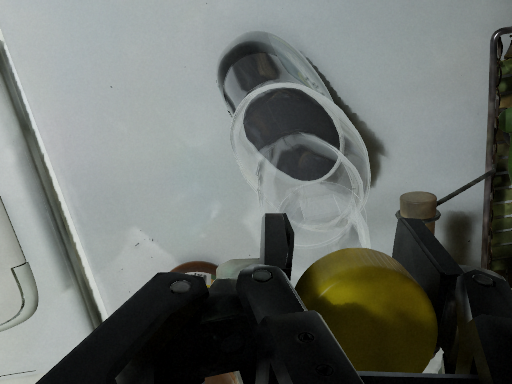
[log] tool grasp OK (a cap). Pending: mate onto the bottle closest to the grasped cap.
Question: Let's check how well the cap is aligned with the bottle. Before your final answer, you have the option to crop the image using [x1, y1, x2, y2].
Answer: [240, 144, 480, 384]
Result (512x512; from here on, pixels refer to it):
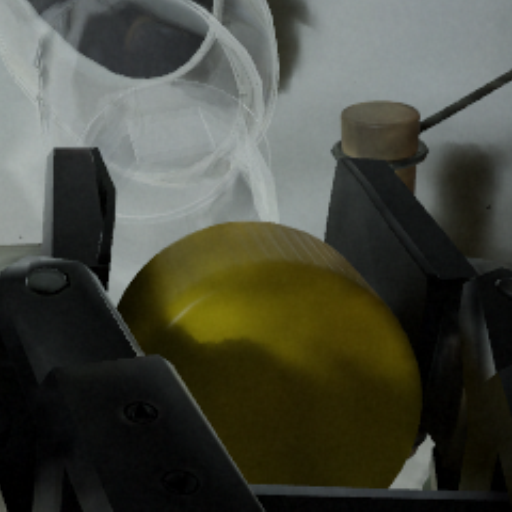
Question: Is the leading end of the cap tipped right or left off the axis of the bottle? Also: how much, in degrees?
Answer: left, 4°
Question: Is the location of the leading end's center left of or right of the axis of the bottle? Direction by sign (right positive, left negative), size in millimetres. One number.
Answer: +1.7
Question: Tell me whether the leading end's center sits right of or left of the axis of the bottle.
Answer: right
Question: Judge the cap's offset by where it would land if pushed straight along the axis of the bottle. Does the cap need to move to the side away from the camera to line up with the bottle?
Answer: No
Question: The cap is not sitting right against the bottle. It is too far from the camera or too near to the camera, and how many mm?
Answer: Too far from the camera, by 0.8 mm.
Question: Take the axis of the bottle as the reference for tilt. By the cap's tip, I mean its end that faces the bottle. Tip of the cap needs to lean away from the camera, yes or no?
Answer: No
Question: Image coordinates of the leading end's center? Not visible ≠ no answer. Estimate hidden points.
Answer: (243, 353)
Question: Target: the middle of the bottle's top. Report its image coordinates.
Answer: (188, 229)
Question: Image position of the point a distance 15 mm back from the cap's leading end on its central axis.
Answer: (271, 405)
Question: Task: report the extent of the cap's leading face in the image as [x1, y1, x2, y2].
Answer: [106, 221, 380, 480]
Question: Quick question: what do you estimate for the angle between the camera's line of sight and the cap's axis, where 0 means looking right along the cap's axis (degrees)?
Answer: 25°
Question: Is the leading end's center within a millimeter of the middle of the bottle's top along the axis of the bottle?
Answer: no
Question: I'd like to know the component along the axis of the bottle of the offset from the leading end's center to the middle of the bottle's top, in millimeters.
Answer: 30.9 mm
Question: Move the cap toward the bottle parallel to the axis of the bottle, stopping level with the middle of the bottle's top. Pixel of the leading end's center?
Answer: (200, 230)
